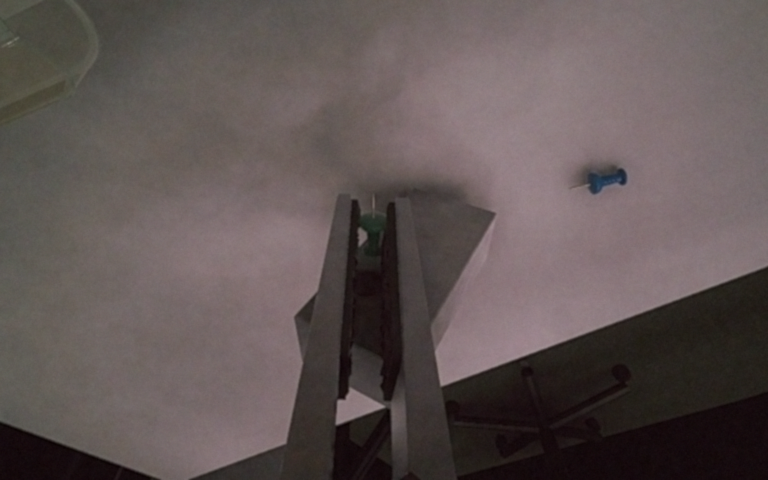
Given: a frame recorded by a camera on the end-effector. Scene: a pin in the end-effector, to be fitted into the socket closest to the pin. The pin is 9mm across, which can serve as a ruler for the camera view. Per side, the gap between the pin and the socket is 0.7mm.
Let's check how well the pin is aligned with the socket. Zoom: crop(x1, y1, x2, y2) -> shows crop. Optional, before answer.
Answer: crop(290, 170, 440, 320)
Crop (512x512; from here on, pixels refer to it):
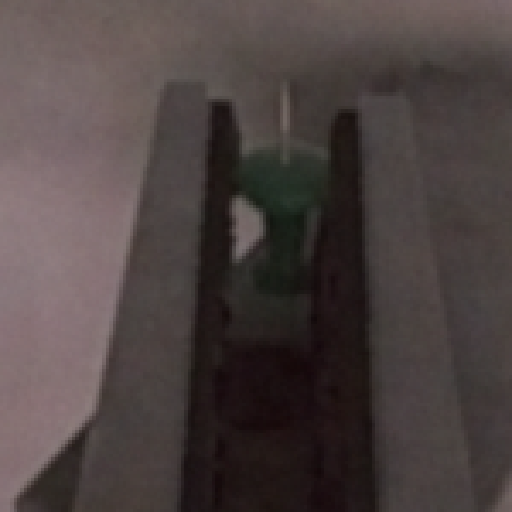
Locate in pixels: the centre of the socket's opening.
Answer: (260, 382)
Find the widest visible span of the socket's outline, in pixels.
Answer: 114
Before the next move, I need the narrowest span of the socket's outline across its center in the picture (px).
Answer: 81
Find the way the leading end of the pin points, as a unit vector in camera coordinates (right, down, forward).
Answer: [-0.02, 0.78, 0.63]
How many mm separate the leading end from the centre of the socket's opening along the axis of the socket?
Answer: 4.7 mm
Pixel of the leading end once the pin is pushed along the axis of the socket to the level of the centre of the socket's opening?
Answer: (284, 311)
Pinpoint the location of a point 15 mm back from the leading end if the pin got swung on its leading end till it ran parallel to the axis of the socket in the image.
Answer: (284, 146)
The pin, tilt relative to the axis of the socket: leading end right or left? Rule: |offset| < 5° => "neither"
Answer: neither
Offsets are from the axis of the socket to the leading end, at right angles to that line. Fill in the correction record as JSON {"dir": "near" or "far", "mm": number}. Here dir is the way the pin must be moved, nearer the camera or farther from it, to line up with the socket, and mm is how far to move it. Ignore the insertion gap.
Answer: {"dir": "near", "mm": 9.4}
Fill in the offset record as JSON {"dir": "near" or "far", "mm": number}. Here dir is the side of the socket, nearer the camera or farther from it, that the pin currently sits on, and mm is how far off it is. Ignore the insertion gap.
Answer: {"dir": "far", "mm": 9.4}
